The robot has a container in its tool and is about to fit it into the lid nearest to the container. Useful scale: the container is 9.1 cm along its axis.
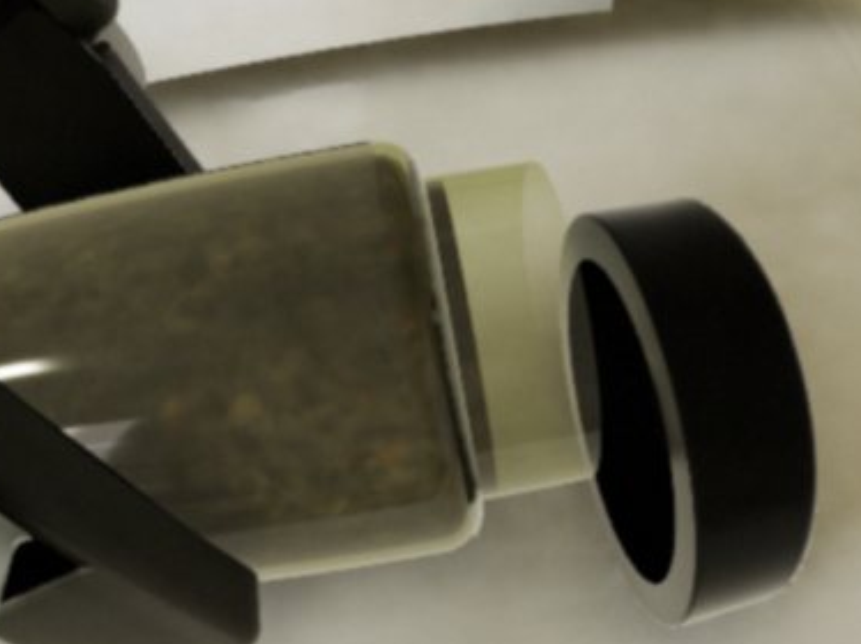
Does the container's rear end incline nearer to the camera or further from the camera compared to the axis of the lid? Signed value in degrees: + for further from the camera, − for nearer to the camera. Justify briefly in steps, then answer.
If it were straight, the container would be seen about 79° from end-on
It's seen about 81° from end-on
Its rear end leans 81 - 79 = 2° further from the camera, so its leading end points nearer to the camera
Final answer: 2
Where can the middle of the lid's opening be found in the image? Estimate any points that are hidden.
[613, 423]
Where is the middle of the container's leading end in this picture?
[556, 320]
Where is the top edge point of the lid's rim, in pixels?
[579, 260]
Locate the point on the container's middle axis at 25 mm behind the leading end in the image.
[326, 361]
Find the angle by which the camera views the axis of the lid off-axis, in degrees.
77°
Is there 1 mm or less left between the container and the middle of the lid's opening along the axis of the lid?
no
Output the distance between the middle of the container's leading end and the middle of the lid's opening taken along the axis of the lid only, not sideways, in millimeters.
3.3 mm
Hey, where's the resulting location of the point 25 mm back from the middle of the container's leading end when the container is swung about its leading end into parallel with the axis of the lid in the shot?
[326, 363]
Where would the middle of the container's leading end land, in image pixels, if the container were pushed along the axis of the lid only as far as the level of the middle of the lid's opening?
[585, 314]
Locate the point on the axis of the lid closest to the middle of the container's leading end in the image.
[583, 430]
